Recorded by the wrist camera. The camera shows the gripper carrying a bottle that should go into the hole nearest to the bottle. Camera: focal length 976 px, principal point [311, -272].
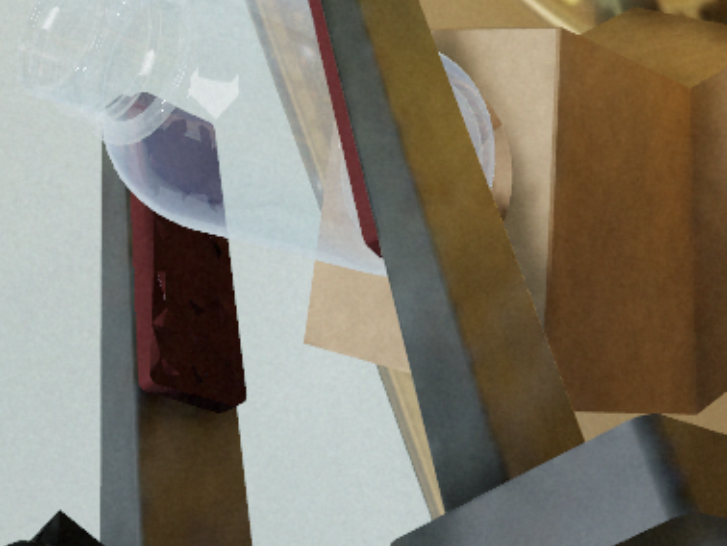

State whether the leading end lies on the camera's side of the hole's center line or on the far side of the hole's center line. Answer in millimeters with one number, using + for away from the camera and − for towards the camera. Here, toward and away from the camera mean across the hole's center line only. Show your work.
Leading end at [412, 160], hole at [431, 174]
Gap along the axis ≈ 26.2 mm
Pushed straight in, it lands at [500, 184]
Its miss has a component of 70.3 px towards the camera
Scale that way ≈ 4.5 px/mm
Offset = 70.3 / 4.5 = 15.6 mm
Answer: -15.6
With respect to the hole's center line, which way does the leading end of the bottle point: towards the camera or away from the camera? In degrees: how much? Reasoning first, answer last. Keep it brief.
If it were straight, the bottle would be seen about 38° from end-on
It's seen about 38° from end-on
Its tail end leans 38 - 38 = 0°
Answer: 0°
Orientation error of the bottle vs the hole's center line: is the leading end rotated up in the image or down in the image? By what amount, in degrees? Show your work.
Leading end at [412, 160]
50 mm back along its center line: [194, 78]
If it were straight, that would be at [184, 98]
The difference has a component of 21.9 px up in the image
At about 7.97 px/mm, that's 21.9 / 7.97 = 2.7 mm
Its tail end leans asin(2.7 / 50) = 3° that way, so its leading end points down in the image
Answer: down, 3°
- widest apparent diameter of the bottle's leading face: 218 px
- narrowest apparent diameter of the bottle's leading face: 164 px
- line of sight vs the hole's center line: 37°
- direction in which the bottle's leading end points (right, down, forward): [0.65, 0.48, 0.59]
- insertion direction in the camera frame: [0.67, 0.43, 0.60]
